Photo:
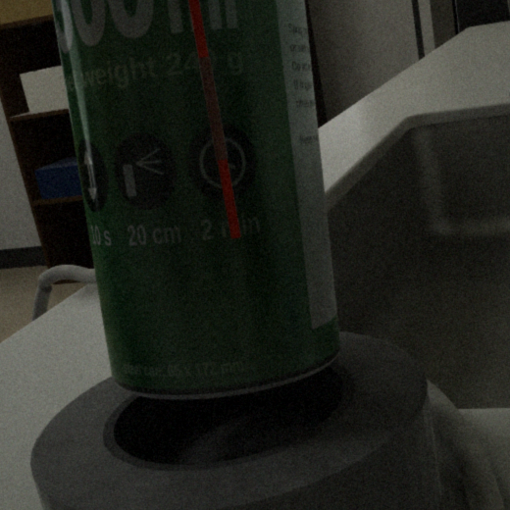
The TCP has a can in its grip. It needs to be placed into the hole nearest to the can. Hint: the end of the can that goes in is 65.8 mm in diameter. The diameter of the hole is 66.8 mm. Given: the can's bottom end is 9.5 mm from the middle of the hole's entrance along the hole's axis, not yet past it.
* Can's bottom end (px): (228, 367)
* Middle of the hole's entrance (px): (229, 404)
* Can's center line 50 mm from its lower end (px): (205, 194)
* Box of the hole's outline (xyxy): [113, 356, 343, 464]
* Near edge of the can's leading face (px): (237, 398)
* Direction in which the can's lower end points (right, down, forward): [0.11, 0.97, 0.21]
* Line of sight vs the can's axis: 75°
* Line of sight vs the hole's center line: 66°
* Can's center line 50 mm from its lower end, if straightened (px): (192, 199)
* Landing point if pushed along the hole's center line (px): (234, 396)

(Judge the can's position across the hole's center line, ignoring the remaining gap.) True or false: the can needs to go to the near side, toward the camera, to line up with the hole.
True

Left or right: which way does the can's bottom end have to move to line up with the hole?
Left

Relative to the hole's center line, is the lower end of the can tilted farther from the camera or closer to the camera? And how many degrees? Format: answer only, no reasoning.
Closer, 7°

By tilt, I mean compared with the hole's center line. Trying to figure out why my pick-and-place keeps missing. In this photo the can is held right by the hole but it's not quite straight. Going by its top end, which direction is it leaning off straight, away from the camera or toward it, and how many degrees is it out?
Away from the camera, 7°

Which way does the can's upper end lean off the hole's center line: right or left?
Right
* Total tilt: 8°
